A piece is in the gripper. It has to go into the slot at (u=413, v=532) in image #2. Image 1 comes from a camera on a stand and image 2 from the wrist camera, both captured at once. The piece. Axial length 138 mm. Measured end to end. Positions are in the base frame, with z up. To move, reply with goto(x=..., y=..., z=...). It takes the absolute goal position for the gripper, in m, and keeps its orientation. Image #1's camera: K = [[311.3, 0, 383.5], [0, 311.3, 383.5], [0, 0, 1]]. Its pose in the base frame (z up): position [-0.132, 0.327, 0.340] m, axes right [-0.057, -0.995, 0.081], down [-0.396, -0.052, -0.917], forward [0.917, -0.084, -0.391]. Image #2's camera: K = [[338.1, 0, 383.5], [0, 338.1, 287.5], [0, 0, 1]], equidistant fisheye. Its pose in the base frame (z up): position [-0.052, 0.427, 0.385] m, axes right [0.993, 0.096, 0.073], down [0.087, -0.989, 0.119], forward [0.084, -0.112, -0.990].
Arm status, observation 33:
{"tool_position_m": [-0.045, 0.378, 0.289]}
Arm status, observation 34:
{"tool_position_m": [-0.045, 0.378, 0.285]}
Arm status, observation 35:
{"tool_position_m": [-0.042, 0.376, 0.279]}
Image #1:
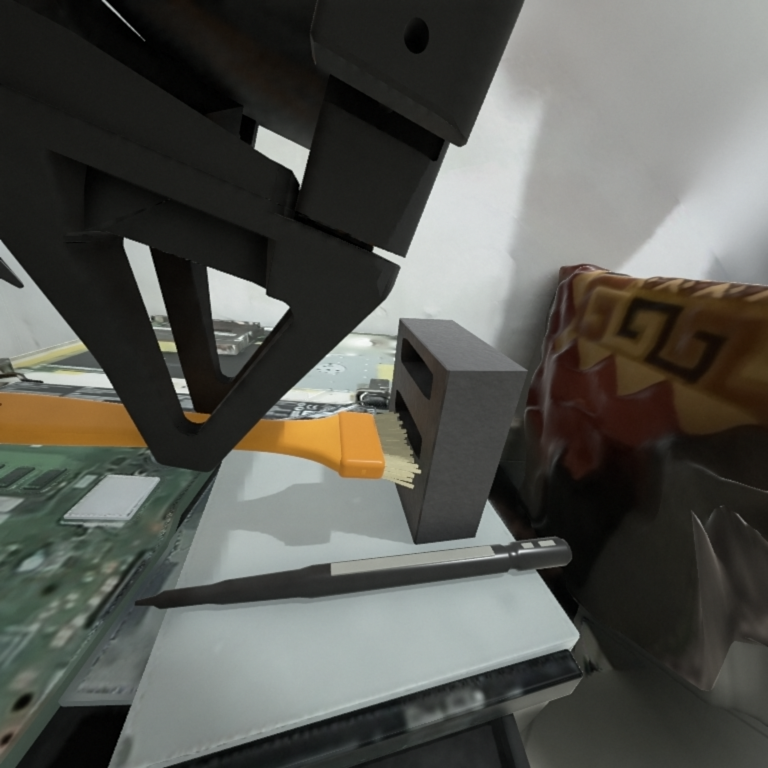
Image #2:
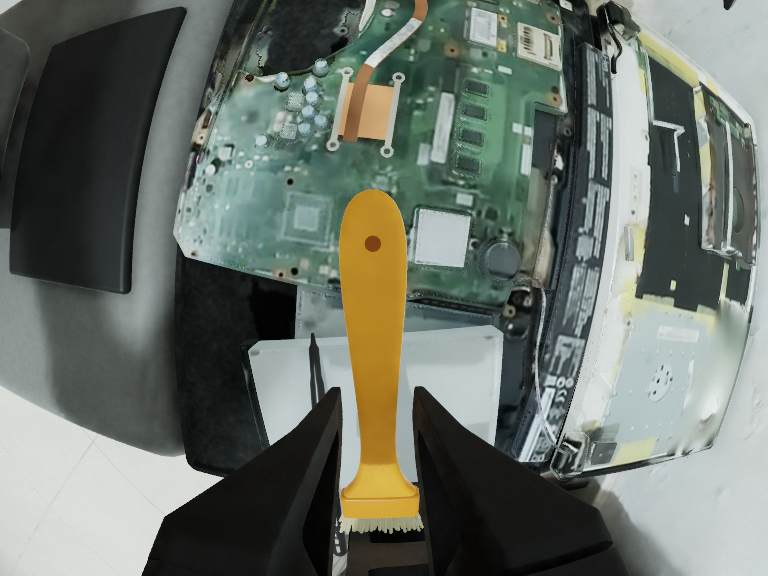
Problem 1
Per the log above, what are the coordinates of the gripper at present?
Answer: [-0.042, 0.376, 0.279]

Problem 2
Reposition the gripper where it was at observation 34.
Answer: goto(x=-0.045, y=0.378, z=0.285)

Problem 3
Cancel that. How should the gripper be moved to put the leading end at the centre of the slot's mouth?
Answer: goto(x=-0.028, y=0.375, z=0.282)
